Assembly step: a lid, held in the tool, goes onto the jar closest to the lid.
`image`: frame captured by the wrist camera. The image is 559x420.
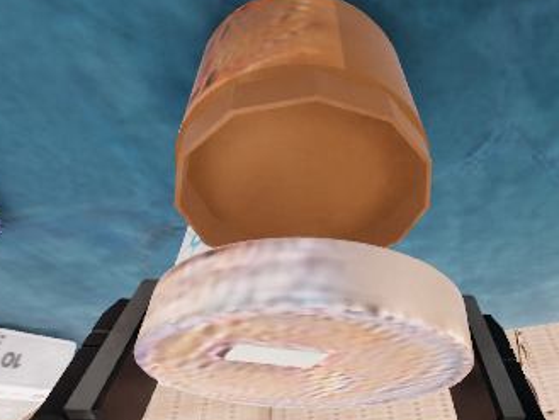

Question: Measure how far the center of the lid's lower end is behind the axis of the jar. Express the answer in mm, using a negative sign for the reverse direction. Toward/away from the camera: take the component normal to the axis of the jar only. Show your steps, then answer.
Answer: Leading end at [313, 319], jar at [309, 206]
Gap along the axis ≈ 28.8 mm
Pushed straight on, it lands at [310, 237]
Its miss has a component of 31.0 px away from the viewer
Scale that way ≈ 1.92 px/mm
Offset = 31.0 / 1.92 = 16.1 mm
Final answer: 16.1
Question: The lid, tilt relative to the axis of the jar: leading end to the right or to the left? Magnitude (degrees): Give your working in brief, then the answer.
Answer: Leading end at [313, 319]
10 mm back along its center line: [311, 356]
If it were straight, that would be at [315, 355]
The difference has a component of 3.9 px to the left
At about 3.77 px/mm, that's 3.9 / 3.77 = 1.0 mm
Its rear end leans asin(1.0 / 10) = 6° that way, so its leading end points to the right
Final answer: 6 deg right
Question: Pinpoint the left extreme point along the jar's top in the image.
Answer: [176, 211]
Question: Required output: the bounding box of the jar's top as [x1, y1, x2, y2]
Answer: [174, 95, 431, 271]
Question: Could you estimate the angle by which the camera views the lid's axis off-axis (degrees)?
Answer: 68
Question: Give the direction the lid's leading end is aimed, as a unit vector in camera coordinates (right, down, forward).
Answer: [-0.01, -0.76, 0.65]
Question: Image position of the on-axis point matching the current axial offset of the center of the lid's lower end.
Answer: [313, 293]
